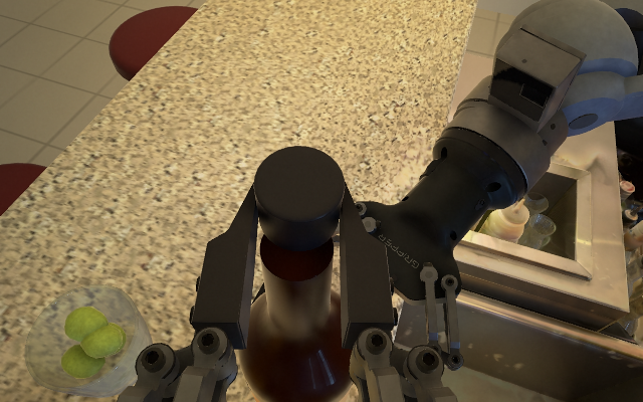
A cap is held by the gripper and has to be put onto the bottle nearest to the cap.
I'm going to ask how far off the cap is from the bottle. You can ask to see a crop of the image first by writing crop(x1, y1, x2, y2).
crop(180, 120, 370, 310)
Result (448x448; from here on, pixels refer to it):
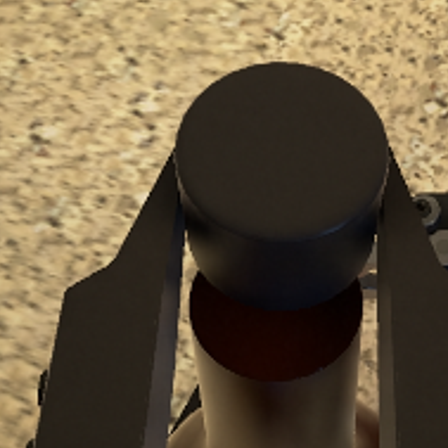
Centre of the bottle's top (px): [276, 297]
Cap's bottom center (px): [281, 223]
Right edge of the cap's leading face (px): [375, 221]
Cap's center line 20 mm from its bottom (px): [282, 158]
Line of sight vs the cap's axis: 29°
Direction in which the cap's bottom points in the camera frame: [-0.05, 0.50, 0.86]
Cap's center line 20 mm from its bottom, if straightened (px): [279, 149]
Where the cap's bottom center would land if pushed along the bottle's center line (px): [281, 233]
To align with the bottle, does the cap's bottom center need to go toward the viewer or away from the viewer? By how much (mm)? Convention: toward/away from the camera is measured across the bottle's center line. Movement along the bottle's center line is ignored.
Toward, 12 mm
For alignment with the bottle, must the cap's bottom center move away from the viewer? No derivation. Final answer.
No
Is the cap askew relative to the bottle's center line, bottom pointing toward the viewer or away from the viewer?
Away
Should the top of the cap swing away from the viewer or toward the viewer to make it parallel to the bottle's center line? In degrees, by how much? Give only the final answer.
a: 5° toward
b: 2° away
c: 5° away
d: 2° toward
c
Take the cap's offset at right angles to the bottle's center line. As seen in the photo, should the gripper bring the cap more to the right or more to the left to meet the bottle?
It should bring it more to the left.
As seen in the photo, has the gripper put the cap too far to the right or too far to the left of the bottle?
It has put it too far to the right.
